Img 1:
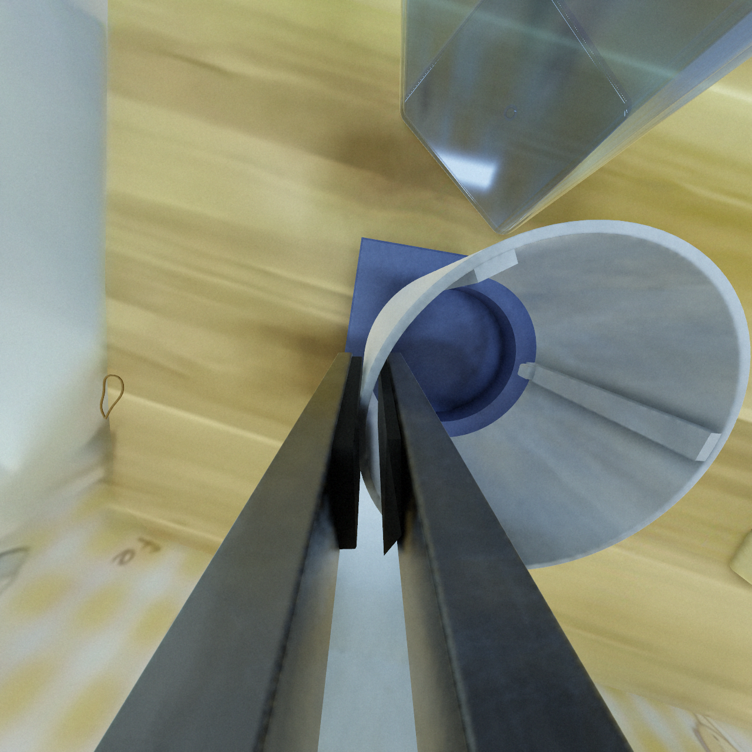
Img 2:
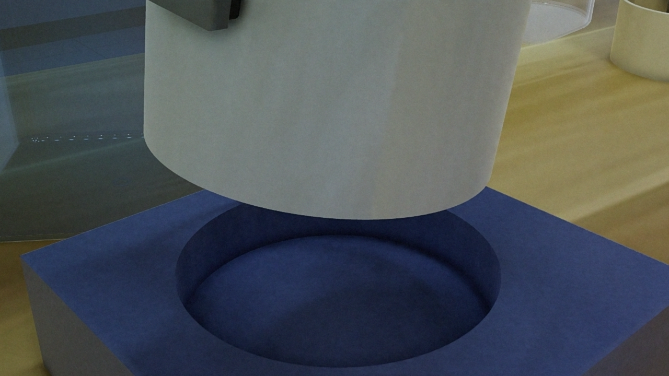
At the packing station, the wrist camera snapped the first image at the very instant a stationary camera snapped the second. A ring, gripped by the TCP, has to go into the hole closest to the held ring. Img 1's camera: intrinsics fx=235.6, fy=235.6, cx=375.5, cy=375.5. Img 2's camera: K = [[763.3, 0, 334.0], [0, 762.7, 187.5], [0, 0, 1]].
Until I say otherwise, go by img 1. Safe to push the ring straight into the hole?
Not yet. Tilt the ring's tail end 5.8 deg left and 4.4 deg toward the top of the picture, pivoting on its leading end. Shift the ring 0.004 m right and 0.003 m toward the bottom of the picture. Then guide it straight in.
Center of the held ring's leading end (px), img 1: (451, 364)
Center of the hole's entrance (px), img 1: (443, 358)
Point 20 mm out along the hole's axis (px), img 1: (451, 364)
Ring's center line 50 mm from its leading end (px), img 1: (513, 412)
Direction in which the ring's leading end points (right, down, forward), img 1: [-0.02, -0.31, 0.95]
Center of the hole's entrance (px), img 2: (338, 260)
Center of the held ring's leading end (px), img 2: (320, 137)
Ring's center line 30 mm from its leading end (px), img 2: (336, 13)
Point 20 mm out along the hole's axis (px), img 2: (338, 193)
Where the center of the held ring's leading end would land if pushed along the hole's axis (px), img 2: (321, 262)
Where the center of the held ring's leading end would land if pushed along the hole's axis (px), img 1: (438, 353)
